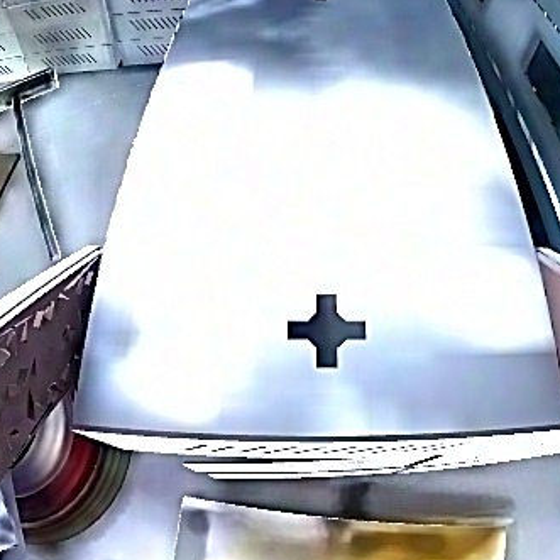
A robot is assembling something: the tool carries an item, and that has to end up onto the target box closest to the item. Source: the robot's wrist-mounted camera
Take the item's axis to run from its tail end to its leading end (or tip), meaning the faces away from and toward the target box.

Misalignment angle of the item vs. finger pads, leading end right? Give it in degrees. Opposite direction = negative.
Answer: 0
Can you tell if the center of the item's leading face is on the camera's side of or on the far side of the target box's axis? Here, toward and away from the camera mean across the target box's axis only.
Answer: camera's side
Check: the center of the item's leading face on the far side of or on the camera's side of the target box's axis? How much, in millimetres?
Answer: camera's side, 5 mm
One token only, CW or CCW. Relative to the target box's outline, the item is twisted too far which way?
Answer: CW
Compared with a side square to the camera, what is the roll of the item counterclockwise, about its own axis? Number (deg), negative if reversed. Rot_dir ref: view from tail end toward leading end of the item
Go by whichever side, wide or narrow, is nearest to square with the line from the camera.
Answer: 1
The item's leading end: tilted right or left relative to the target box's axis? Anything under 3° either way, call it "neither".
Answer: right
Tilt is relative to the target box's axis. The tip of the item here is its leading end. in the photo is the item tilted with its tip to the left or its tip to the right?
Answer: right
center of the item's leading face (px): x=318, y=169
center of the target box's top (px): x=305, y=250
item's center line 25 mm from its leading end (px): x=319, y=106
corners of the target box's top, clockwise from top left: x=205, y=115, x=386, y=119, x=448, y=450, x=181, y=464
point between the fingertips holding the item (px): x=320, y=288
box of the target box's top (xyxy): [181, 115, 448, 464]
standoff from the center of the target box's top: 53 mm
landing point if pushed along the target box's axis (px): x=304, y=260
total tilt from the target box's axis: 5°
